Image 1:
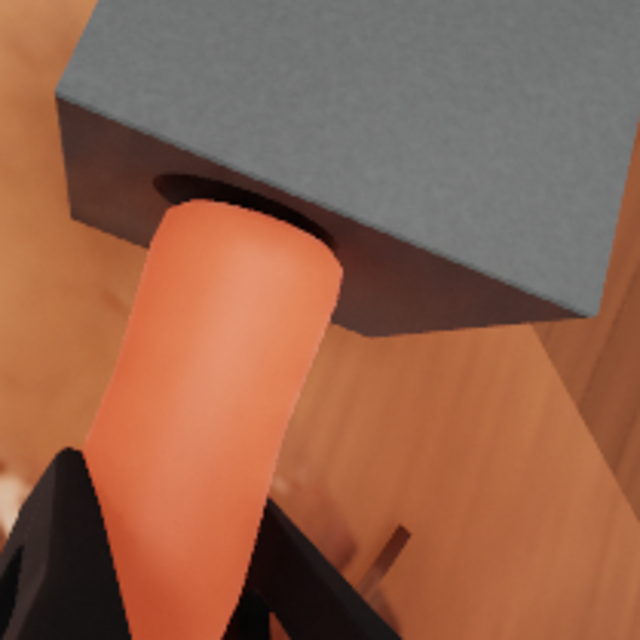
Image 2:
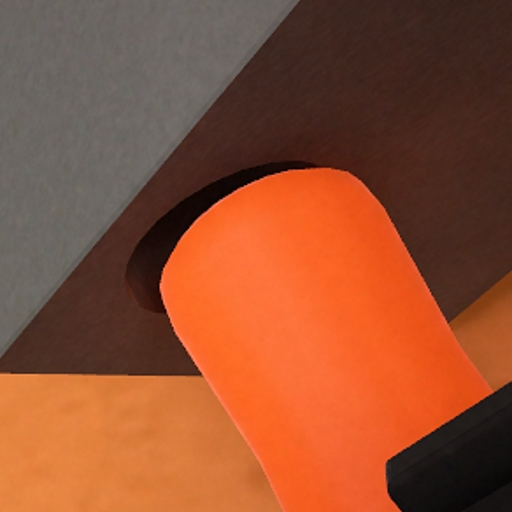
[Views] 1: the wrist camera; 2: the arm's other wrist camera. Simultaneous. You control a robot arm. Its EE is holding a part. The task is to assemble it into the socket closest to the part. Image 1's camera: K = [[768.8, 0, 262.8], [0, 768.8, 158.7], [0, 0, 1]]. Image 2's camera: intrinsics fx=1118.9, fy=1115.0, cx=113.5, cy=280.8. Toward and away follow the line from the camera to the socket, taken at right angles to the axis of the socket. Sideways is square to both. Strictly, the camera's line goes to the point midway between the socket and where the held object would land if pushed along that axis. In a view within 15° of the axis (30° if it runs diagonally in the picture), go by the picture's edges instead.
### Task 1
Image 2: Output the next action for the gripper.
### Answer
Move the part 3.3 mm left and 0.7 mm away from the camera. Then push it straight in.
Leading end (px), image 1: (257, 232)
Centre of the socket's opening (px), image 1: (244, 217)
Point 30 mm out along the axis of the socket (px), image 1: (181, 383)
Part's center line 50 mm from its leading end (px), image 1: (156, 525)
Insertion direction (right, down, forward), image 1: [0.34, -0.89, 0.31]
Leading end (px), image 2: (257, 236)
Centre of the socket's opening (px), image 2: (234, 242)
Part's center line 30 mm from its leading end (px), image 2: (360, 407)
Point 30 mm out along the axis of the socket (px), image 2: (329, 415)
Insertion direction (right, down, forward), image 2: [-0.37, -0.78, 0.50]
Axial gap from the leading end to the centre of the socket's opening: 1.4 mm
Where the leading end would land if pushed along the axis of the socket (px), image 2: (253, 229)
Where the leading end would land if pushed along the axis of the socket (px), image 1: (259, 225)

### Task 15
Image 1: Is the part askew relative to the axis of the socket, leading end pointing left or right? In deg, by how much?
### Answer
Left, 1 deg

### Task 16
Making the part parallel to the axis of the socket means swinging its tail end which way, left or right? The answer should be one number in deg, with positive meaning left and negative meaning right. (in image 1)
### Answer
1

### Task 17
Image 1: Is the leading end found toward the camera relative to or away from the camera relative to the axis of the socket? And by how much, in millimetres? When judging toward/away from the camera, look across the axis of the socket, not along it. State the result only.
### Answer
Away, 1.6 mm

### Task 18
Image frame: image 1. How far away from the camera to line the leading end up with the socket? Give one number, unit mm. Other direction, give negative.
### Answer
-1.6
